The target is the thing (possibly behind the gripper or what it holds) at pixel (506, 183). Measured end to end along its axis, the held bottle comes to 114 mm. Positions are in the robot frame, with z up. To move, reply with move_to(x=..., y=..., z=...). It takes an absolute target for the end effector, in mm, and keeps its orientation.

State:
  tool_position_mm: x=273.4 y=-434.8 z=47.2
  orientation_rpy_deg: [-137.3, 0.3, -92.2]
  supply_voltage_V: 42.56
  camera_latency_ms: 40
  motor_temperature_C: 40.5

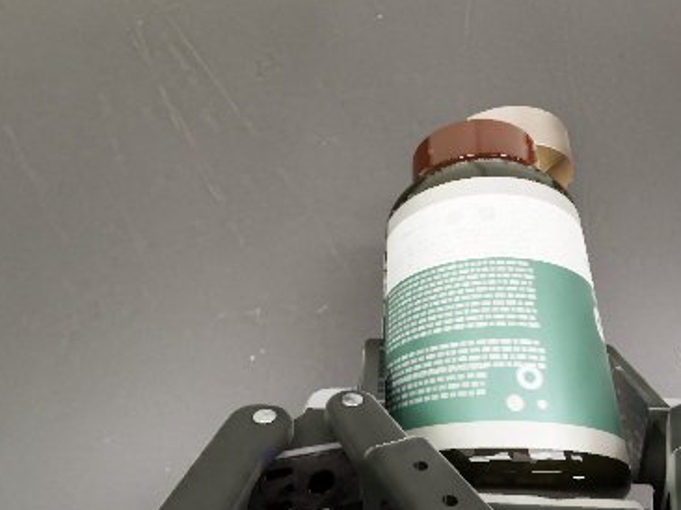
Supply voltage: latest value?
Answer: 42.56 V
